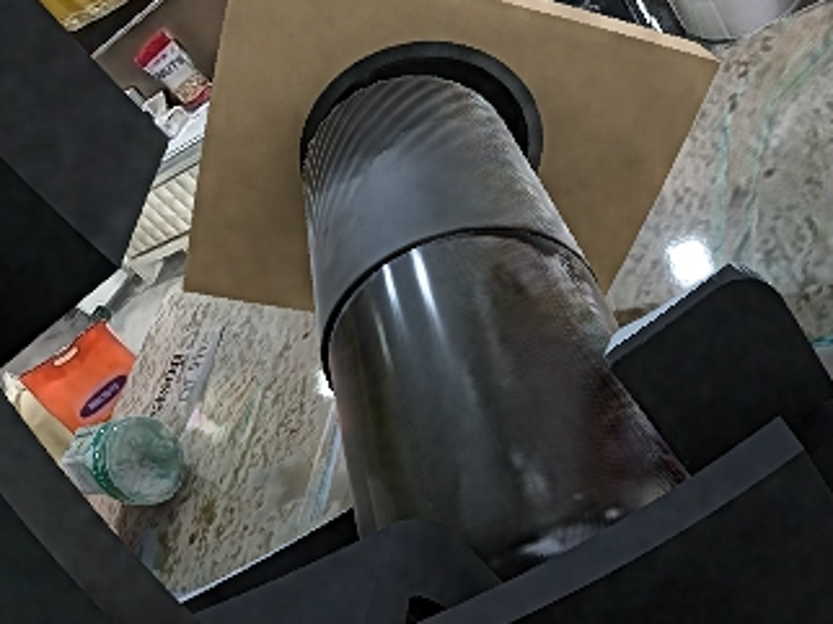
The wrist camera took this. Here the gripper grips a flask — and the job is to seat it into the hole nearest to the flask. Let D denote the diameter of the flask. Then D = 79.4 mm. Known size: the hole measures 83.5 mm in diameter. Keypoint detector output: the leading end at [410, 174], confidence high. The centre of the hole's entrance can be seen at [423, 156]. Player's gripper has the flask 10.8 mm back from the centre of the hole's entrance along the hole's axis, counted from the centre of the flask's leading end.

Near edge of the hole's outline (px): [400, 59]
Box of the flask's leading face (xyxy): [303, 75, 512, 261]
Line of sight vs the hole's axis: 32 degrees
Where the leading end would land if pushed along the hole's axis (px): [407, 160]

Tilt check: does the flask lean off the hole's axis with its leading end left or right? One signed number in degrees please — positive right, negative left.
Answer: -3

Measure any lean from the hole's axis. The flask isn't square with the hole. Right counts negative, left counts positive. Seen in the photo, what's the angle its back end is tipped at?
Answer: -3°

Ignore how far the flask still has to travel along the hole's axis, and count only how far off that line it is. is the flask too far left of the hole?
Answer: yes

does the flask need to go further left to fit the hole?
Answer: no

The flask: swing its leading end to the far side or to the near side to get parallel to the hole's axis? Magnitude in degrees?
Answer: 2 degrees to the near side

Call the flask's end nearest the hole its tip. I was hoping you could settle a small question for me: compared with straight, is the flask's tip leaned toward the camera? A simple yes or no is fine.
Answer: No
